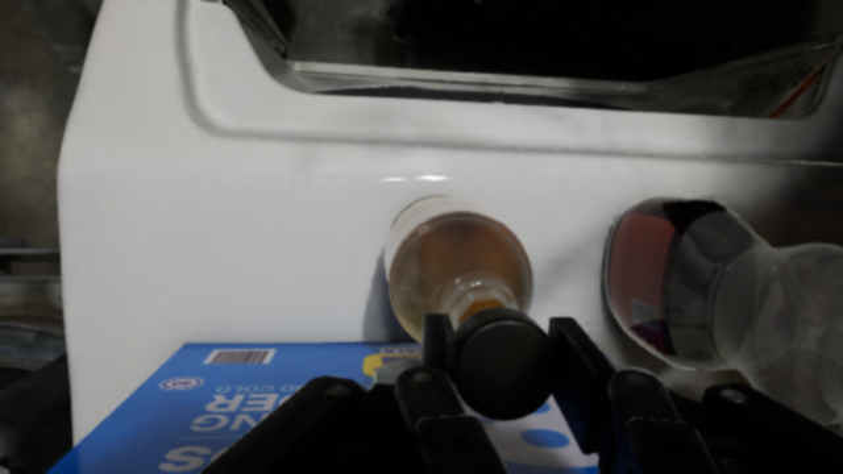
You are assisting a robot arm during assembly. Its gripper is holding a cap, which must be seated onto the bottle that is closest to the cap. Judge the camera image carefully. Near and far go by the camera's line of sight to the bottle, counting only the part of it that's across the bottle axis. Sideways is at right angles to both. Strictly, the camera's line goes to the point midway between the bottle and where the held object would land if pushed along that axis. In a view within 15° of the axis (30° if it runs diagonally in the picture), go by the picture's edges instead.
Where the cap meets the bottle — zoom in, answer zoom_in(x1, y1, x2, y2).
zoom_in(390, 240, 580, 430)
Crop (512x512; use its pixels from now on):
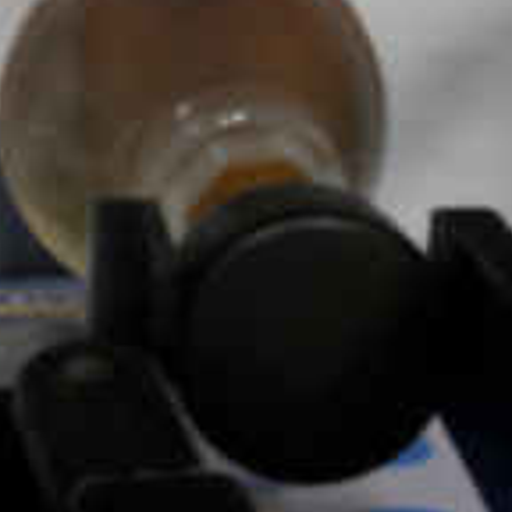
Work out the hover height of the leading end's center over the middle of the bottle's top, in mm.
32.1 mm
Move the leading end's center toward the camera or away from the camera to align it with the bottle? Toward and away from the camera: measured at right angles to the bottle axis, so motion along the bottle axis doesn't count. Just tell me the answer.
away
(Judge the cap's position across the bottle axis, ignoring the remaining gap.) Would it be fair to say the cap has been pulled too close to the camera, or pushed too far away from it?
pulled
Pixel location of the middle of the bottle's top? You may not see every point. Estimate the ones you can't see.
(265, 238)
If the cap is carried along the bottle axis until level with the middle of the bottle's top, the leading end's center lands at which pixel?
(242, 226)
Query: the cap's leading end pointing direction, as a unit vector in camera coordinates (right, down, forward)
[-0.04, -0.07, 1.00]
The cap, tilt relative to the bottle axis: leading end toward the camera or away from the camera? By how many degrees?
away, 5°
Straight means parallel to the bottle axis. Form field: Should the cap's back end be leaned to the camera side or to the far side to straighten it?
The back end should be leaned 5° to the far side.
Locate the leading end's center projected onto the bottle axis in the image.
(318, 328)
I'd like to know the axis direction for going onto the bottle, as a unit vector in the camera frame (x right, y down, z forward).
[-0.06, -0.15, 0.99]
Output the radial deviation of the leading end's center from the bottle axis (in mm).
3.4 mm
